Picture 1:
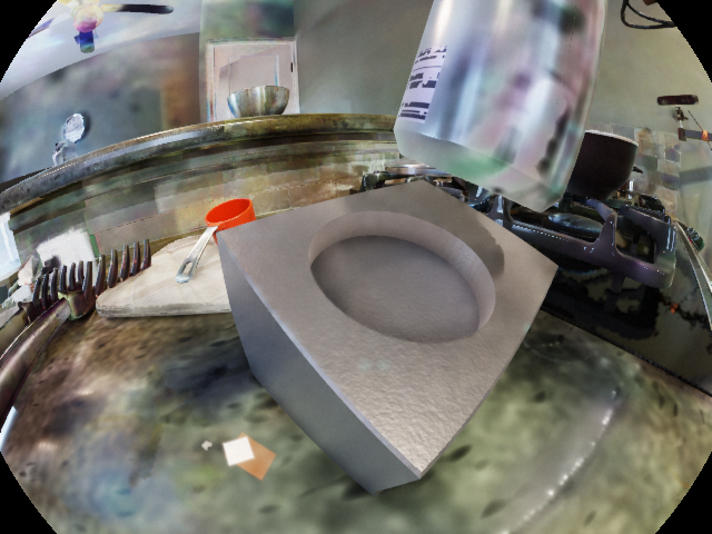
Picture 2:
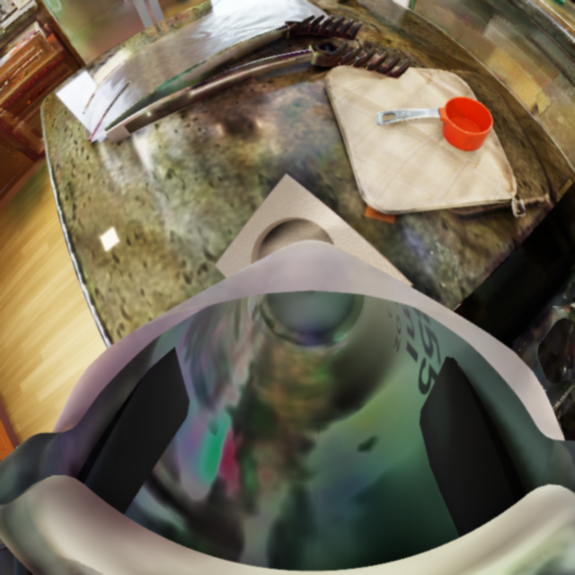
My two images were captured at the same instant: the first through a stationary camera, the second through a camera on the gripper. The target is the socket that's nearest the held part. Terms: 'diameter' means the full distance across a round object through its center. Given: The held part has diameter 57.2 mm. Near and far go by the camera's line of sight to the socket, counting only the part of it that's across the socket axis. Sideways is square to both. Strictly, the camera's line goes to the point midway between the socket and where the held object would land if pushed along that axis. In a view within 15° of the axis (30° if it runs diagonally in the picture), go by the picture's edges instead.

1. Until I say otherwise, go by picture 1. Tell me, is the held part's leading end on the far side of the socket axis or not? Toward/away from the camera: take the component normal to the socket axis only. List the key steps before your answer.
Picture 1: leading end at (471, 180), socket at (407, 260)
Picture 2: leading end at (310, 292), socket at (292, 262)
Let g be the gap along the axis, d the offset away from picture 1's camera, and s the offset to the right in picture 1
s ≈ 9.5 mm
In picture 1 it looks 31.4 mm out along the axis: 0.82 g + 0.58 d - 0.04 s = 31.4
In picture 2 it looks -9.0 mm out along the axis: 0.28 g - 0.89 d + 0.35 s = -9.0
Solving: g = 23.7 mm, d = 21.3 mm
Answer: Yes
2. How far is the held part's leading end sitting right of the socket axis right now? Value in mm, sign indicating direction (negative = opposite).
9.5
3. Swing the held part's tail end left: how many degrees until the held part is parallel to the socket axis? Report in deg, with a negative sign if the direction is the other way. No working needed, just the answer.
1
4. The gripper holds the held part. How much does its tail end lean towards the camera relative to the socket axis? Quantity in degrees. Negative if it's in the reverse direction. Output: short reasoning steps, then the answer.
If it were straight, the held part would be seen about 75° from end-on
It's seen about 89° from end-on
Its tail end leans 89 - 75 = 14° away from the camera, so its leading end points towards the camera
Answer: -14
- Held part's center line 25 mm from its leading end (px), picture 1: (495, 109)
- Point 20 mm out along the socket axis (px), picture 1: (428, 201)
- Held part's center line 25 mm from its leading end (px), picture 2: (310, 302)
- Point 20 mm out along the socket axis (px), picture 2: (282, 263)
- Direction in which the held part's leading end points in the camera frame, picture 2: [0.08, -0.18, 0.98]
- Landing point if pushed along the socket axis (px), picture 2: (319, 287)
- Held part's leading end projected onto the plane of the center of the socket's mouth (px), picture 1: (447, 240)
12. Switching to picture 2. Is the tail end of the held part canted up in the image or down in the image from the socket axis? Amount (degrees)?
Down, 5 degrees
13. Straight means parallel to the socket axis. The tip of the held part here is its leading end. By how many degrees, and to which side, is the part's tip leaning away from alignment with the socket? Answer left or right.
13 degrees, left
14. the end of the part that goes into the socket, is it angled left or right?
left
